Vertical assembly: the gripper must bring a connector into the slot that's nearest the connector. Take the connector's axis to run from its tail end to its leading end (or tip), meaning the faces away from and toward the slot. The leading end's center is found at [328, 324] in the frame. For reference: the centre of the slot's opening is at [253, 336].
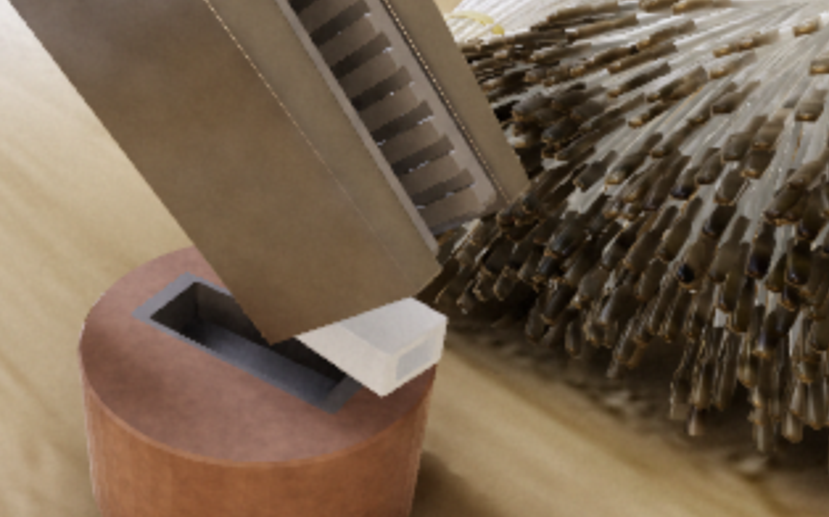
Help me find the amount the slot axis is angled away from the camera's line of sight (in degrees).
51 deg

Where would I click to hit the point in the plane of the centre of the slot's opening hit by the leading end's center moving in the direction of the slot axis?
[324, 365]

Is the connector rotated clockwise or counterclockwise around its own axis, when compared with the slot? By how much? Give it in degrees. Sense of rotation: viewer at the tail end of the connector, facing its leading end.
clockwise, 12 deg

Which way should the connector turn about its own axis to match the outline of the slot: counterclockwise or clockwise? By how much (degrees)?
counterclockwise, 12 deg

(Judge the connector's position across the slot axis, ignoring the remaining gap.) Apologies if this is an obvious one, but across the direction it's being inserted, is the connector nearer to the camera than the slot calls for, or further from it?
nearer

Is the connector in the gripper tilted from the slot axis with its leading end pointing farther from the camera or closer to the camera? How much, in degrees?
farther, 1 deg
